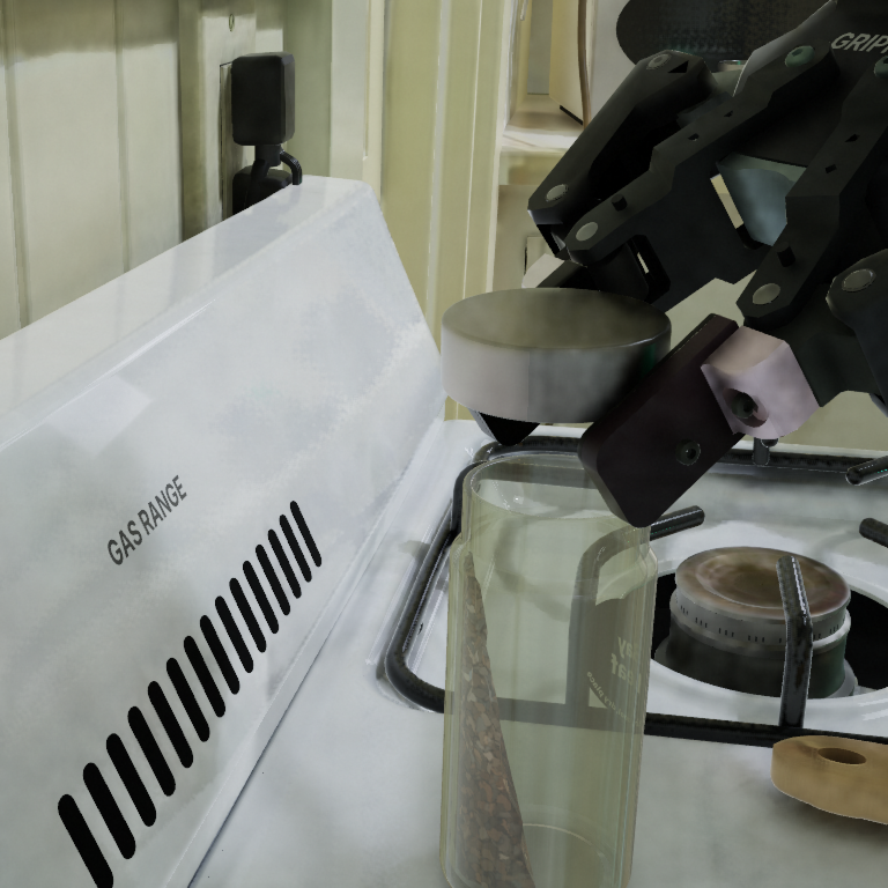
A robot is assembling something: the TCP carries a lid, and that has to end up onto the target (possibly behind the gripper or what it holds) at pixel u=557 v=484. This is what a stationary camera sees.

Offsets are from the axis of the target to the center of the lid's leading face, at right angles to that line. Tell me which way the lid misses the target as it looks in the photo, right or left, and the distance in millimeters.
Left, 1.8 millimeters

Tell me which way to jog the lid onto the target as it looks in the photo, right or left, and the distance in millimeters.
Right, 1.8 millimeters

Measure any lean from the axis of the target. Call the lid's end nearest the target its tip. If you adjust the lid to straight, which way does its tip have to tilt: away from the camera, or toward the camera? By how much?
Toward the camera, 2 degrees

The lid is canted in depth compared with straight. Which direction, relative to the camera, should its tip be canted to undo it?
Toward the camera

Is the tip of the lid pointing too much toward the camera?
No

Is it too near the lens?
Yes

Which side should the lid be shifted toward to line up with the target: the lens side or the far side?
the far side

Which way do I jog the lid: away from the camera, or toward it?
away
